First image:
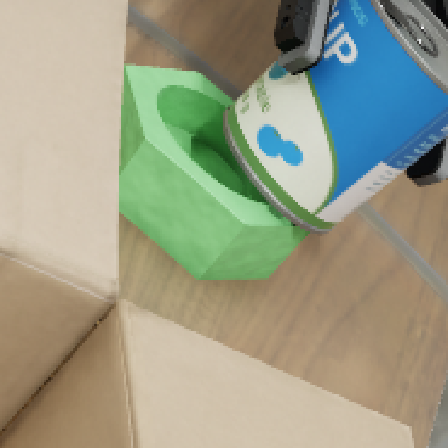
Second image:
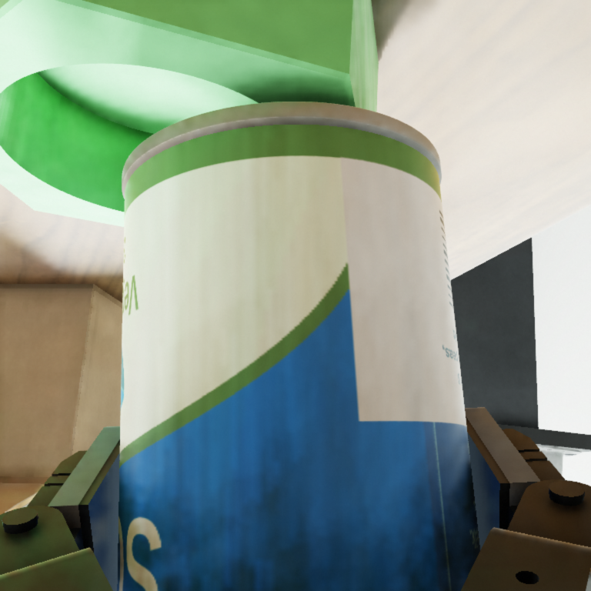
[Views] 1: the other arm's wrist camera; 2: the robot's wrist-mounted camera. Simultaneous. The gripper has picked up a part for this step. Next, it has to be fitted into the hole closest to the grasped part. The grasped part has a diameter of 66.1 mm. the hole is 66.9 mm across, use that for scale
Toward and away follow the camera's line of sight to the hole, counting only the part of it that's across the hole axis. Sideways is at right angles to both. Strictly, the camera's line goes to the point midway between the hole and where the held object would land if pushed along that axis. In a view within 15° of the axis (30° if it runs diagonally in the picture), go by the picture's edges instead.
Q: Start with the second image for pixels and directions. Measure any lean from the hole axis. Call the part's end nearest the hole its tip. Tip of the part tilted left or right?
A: Left

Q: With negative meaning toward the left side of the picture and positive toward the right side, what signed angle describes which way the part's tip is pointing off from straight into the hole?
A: -7°

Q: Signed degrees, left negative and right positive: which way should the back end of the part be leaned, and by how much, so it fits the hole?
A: -7°

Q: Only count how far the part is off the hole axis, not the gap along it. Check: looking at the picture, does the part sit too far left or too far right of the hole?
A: Too far right

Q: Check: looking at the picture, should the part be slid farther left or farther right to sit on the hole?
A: Farther left

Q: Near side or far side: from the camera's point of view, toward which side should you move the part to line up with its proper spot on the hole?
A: Far side

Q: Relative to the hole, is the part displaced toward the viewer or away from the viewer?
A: Toward the viewer
